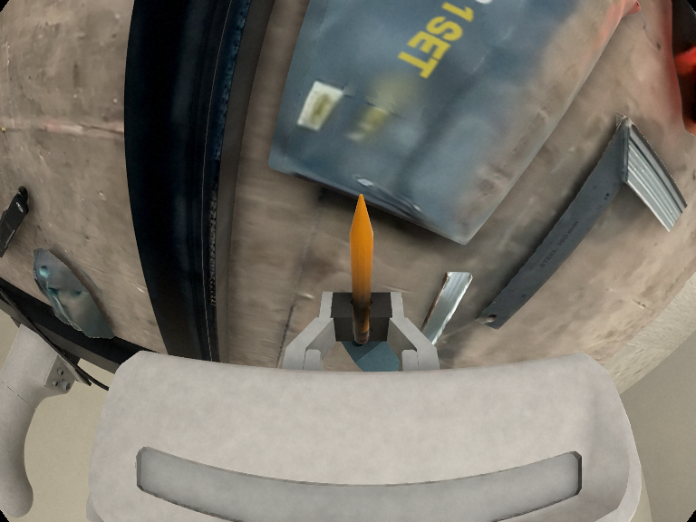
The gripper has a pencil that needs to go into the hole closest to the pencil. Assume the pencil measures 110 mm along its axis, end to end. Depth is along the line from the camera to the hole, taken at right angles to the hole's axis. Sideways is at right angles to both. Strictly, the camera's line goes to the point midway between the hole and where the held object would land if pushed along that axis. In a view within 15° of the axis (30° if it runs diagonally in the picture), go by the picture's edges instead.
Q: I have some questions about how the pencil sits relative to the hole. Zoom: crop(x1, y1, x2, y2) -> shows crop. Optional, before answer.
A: crop(300, 280, 400, 380)
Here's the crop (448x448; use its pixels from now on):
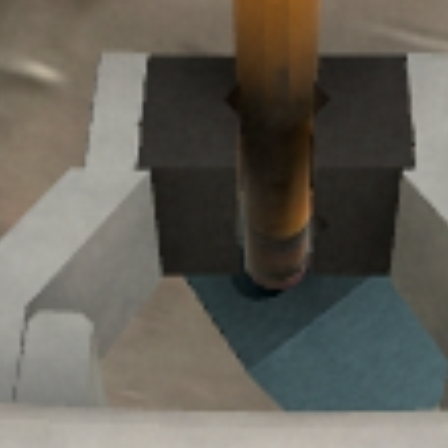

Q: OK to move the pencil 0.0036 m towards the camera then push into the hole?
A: No. That move goes the wrong way. Tilt the pencil's back end 14° left and 24° away from the camera, pivoting on its leading end. Shift the pencil 0.0036 m away from the camera. Then push it straight in.
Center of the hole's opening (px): (267, 265)
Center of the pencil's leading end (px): (276, 266)
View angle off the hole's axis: 41°
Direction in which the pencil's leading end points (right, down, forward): [0.04, 0.61, 0.80]
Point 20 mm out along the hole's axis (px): (201, 185)
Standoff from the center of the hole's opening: 0.0028 m
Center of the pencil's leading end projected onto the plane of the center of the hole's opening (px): (284, 276)
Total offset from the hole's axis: 0.0037 m
